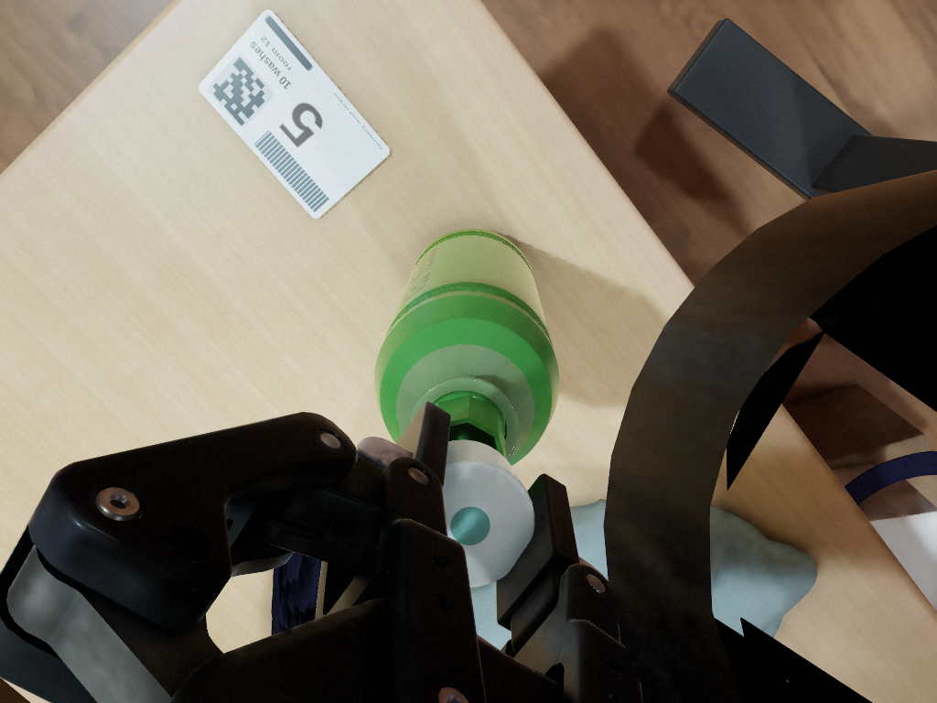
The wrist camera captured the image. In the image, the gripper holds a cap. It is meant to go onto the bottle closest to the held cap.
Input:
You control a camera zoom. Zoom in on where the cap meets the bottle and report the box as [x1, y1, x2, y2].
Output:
[370, 350, 570, 550]
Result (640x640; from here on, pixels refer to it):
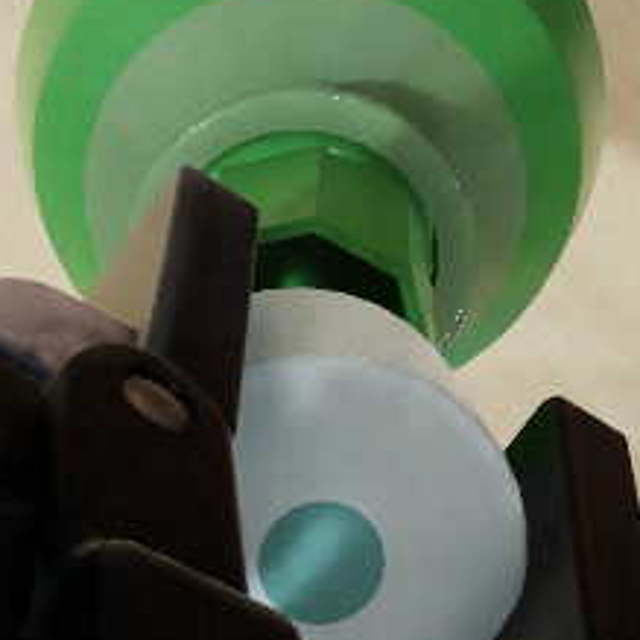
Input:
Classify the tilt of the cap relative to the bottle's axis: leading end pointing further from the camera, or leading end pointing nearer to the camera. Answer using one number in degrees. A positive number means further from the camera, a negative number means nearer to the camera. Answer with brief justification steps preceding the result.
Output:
Leading end at [290, 470]
20 mm back along its center line: [320, 560]
If it were straight, that would be at [282, 610]
The difference has a component of 48.0 px nearer to the camera
At about 12.37 px/mm, that's 48.0 / 12.37 = 3.9 mm
Its tail end leans asin(3.9 / 20) = 11° that way, so its leading end points further from the camera
Answer: +11
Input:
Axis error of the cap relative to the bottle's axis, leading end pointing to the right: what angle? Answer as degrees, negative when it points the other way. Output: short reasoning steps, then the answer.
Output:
Leading end at [290, 470]
20 mm back along its center line: [320, 560]
If it were straight, that would be at [282, 610]
The difference has a component of 34.9 px to the right
At about 14.13 px/mm, that's 34.9 / 14.13 = 2.5 mm
Its tail end leans asin(2.5 / 20) = 7° that way, so its leading end points to the left
Answer: -7
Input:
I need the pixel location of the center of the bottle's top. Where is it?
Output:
[296, 345]
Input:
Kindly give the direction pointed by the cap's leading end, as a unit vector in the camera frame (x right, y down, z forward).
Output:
[-0.12, -0.13, 0.98]
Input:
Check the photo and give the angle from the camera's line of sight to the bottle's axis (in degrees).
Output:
26
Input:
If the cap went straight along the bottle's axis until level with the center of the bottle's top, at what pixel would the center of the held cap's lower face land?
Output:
[297, 342]
